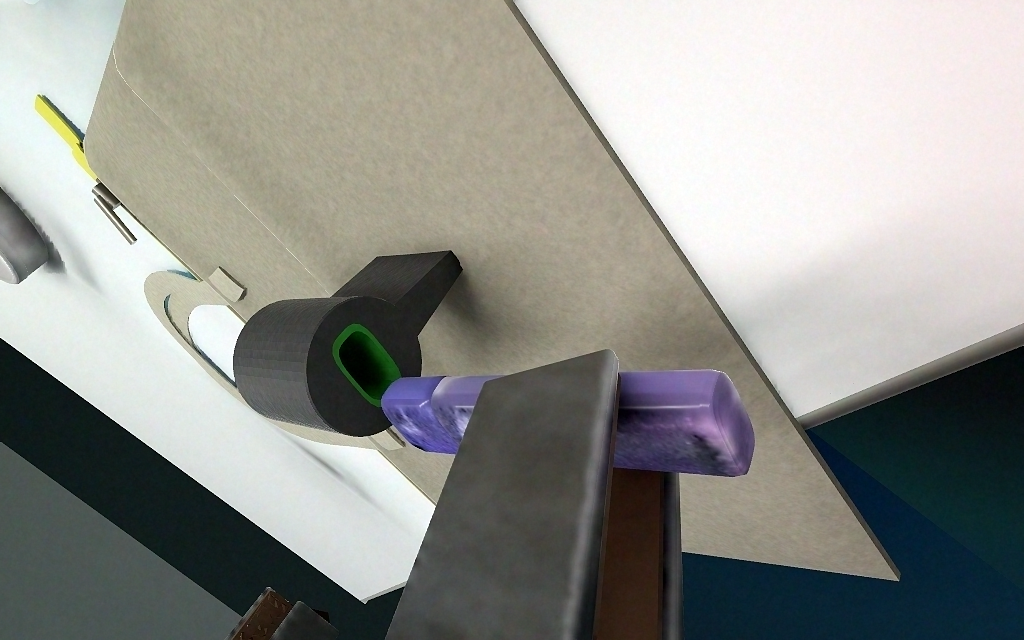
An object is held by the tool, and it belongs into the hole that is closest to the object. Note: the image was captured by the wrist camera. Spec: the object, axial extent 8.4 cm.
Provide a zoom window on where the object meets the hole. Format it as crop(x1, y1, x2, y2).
crop(170, 50, 760, 640)
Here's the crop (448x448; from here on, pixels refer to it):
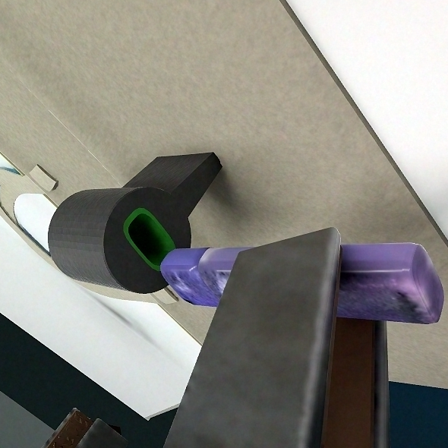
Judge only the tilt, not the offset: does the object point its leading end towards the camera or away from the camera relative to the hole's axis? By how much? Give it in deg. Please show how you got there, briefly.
Leading end at x=179, y=277
50 mm back along its center line: x=304, y=280
If it were straight, that would be at x=301, y=295
The difference has a component of 2.2 px away from the camera
At about 2.25 px/mm, that's 2.2 / 2.25 = 1.0 mm
Its rear end leans asin(1.0 / 50) = 1° that way, so its leading end points towards the camera
=> towards, 1 deg
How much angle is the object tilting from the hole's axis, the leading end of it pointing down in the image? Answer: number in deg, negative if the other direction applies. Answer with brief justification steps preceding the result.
Leading end at x=179, y=277
50 mm back along its center line: x=304, y=280
If it were straight, that would be at x=301, y=295
The difference has a component of 15.3 px up in the image
At about 3.86 px/mm, that's 15.3 / 3.86 = 4.0 mm
Its rear end leans asin(4.0 / 50) = 5° that way, so its leading end points down in the image
=> 5
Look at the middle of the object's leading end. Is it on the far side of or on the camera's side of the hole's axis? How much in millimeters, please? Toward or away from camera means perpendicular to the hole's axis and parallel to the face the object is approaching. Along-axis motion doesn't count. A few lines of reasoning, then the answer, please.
Leading end at x=179, y=277, hole at x=150, y=240
Gap along the axis ≈ 26.1 mm
Pushed straight in, it lands at x=134, y=270
Its miss has a component of 12.2 px towards the camera
Scale that way ≈ 2.26 px/mm
Offset = 12.2 / 2.26 = 5.4 mm
=> camera's side, 5.4 mm
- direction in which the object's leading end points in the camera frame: [-0.77, 0.08, 0.64]
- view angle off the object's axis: 41 deg
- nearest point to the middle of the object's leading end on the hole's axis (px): x=196, y=243
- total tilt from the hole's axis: 5 deg
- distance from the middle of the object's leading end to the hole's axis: 12.9 mm
